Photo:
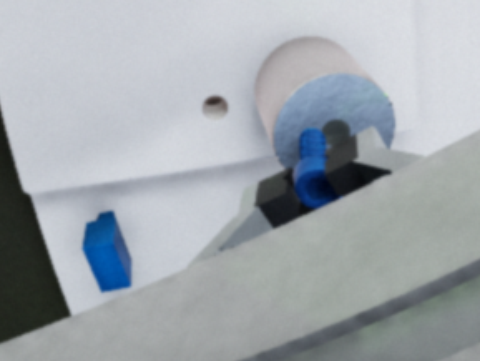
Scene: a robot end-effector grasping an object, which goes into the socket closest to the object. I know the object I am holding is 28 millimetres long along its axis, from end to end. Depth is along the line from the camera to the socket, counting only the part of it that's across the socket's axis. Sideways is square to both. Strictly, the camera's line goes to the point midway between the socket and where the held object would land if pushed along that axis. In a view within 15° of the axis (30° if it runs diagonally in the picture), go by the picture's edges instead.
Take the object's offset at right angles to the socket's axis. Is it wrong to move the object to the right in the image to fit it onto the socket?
No

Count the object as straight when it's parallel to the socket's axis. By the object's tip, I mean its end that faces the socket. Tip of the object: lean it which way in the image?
Left

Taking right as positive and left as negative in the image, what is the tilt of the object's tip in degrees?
10.0°
